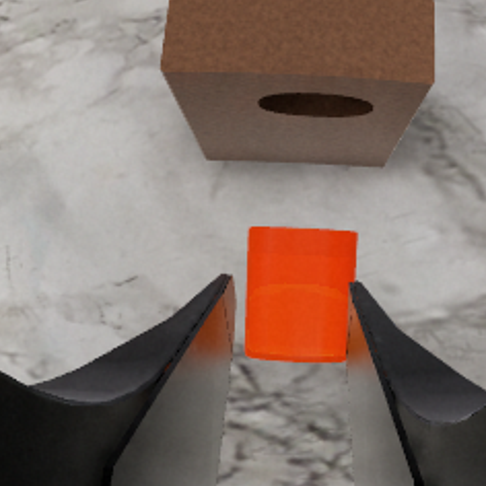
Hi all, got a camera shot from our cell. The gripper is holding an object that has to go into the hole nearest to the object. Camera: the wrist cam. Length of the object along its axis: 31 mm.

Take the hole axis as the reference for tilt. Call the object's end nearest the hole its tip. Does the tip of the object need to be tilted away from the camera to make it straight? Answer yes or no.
yes
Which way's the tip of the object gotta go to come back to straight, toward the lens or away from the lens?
Away
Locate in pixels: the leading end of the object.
(303, 229)
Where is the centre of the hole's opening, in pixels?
(315, 105)
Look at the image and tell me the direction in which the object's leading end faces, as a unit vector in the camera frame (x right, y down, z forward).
[0.05, -0.99, -0.11]
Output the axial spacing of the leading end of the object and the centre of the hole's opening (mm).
29.8
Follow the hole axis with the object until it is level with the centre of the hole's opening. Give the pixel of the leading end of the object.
(308, 111)
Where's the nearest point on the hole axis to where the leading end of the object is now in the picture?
(310, 226)
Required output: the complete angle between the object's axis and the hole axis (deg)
6
